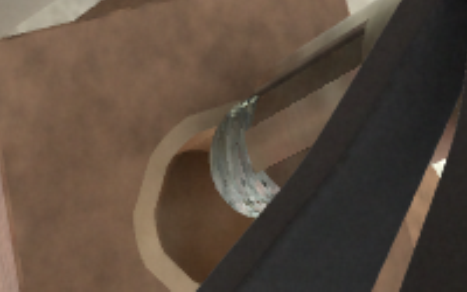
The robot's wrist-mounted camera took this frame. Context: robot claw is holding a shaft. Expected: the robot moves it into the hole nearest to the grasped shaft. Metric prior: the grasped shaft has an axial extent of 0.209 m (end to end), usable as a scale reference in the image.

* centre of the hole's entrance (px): (236, 201)
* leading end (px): (261, 157)
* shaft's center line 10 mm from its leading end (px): (294, 140)
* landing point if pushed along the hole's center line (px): (257, 159)
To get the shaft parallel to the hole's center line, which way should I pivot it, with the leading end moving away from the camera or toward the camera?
away
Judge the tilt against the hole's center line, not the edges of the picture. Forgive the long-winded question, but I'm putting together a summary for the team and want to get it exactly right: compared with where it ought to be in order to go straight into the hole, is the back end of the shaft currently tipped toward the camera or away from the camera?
Away
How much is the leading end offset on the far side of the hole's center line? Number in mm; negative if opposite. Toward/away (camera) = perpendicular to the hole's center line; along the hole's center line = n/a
+4.7
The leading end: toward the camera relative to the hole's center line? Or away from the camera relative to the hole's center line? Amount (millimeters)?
4.7 mm away
